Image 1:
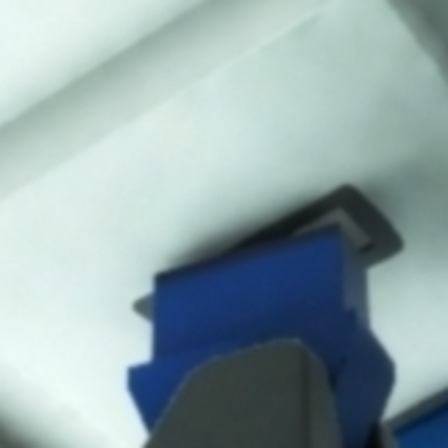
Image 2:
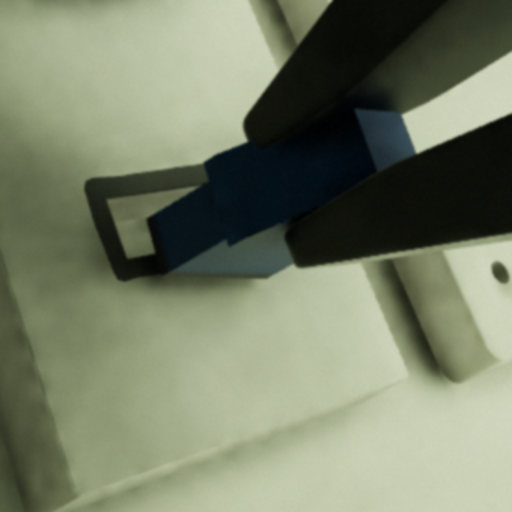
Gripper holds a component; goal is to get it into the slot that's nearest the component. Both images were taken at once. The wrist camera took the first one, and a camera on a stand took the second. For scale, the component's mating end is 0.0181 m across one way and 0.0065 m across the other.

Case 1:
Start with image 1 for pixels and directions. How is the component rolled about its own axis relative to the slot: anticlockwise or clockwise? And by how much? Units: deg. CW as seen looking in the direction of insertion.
Clockwise, 6°
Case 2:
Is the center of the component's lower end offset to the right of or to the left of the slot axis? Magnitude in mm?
Left, 0.9 mm
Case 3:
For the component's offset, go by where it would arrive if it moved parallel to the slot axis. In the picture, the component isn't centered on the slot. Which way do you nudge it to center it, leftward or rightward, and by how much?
Rightward, 0.9 mm
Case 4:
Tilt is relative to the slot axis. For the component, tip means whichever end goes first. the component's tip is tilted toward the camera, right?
yes
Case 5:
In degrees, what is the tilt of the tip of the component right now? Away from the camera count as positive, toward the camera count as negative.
-3°
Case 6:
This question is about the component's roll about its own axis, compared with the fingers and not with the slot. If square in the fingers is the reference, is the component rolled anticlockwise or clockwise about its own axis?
Clockwise
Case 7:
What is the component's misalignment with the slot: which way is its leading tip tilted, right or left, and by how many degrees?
Right, 12 degrees
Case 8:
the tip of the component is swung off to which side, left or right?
right
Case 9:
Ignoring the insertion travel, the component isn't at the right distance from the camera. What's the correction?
Move it farther from the camera.
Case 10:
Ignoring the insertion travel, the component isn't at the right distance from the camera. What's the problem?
It's too close to the camera.
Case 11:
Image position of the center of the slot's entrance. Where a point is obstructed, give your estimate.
(271, 275)
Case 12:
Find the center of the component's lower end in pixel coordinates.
(259, 267)
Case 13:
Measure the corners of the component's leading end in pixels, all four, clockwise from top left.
(153, 274), (339, 221), (366, 261), (185, 310)
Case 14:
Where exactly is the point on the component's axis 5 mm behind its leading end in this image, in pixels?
(260, 314)
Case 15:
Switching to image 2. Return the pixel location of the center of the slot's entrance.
(183, 216)
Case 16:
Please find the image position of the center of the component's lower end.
(208, 249)
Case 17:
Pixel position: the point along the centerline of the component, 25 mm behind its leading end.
(385, 148)
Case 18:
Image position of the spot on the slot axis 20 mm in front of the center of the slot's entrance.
(289, 134)
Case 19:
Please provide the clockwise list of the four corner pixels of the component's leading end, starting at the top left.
(145, 218), (250, 226), (266, 278), (161, 276)
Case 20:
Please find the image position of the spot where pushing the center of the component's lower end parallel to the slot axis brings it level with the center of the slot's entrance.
(192, 261)
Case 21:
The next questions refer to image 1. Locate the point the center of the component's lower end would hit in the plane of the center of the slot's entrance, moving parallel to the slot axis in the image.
(252, 241)
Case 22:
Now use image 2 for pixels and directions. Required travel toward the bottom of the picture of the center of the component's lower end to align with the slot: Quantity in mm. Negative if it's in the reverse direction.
-4.7
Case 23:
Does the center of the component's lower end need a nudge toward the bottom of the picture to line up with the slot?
No
